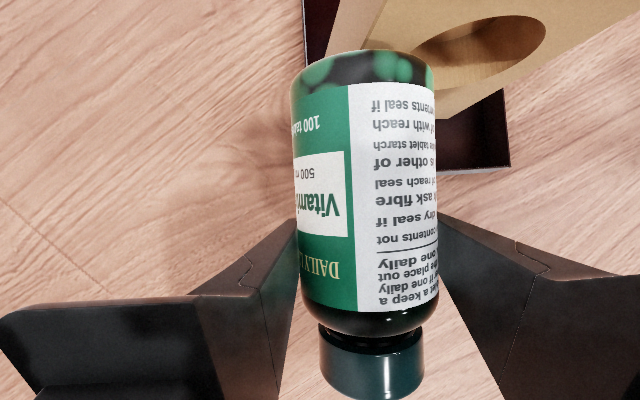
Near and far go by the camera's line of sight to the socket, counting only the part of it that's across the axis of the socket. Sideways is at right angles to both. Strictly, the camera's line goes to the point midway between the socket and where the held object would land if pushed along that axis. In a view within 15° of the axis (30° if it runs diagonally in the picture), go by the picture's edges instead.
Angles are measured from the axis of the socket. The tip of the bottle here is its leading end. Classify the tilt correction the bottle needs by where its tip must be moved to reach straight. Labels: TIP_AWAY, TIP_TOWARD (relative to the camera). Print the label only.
TIP_AWAY

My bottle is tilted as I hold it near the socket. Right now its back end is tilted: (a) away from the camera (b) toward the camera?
a

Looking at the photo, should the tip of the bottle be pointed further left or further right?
It should be pointed further left.

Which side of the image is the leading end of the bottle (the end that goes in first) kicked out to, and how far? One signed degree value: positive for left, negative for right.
-3°

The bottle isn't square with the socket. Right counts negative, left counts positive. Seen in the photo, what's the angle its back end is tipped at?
3°

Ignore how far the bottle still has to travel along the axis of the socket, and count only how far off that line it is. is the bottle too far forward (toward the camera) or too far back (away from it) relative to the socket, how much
too far forward, 23 mm

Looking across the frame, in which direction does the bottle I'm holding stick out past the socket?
To the left.

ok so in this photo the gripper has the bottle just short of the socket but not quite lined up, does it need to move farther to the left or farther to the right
farther to the right
